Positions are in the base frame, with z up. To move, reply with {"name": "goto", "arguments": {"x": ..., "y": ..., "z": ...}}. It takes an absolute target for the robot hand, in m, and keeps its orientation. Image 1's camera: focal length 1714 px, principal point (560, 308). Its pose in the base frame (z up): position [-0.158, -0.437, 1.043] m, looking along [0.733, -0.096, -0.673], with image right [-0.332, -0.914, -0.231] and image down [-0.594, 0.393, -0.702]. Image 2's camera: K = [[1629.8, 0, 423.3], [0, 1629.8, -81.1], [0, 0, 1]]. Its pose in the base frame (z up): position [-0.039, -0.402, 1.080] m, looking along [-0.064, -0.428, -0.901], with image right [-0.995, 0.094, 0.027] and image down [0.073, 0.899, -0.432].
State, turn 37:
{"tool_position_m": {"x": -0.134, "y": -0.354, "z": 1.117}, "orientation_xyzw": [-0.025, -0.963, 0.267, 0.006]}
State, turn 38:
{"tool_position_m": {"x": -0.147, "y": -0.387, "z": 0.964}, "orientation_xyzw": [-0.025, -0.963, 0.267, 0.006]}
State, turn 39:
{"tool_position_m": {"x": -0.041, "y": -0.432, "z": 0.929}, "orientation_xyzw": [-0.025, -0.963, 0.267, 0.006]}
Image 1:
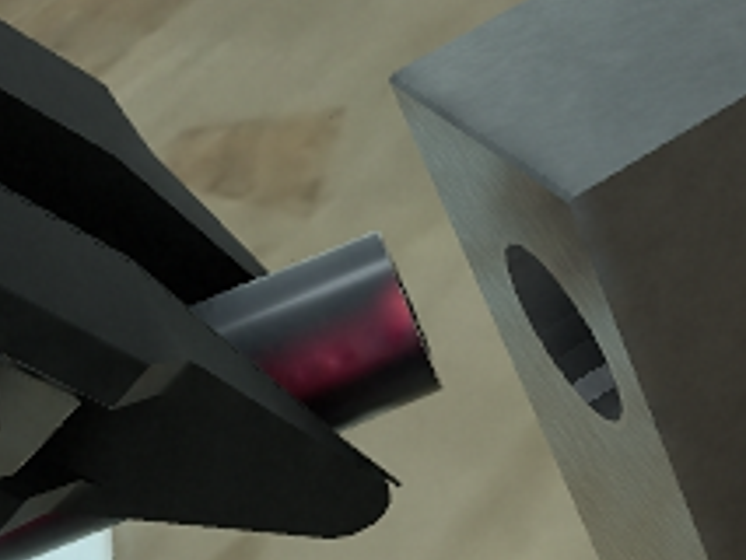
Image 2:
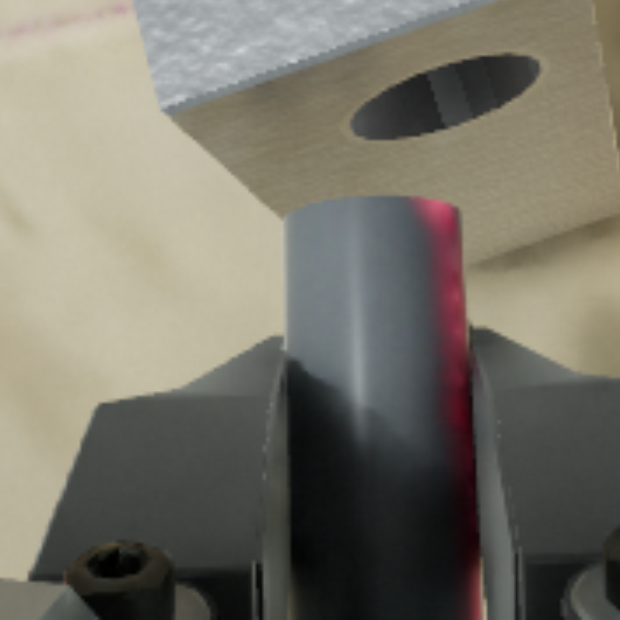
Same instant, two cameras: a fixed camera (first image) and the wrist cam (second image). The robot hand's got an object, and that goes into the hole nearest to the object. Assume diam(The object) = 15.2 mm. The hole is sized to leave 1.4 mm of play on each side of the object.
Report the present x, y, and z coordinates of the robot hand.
{"x": -0.041, "y": -0.432, "z": 0.929}

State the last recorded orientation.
[-0.025, -0.963, 0.267, 0.006]

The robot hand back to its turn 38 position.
{"name": "goto", "arguments": {"x": -0.147, "y": -0.387, "z": 0.964}}
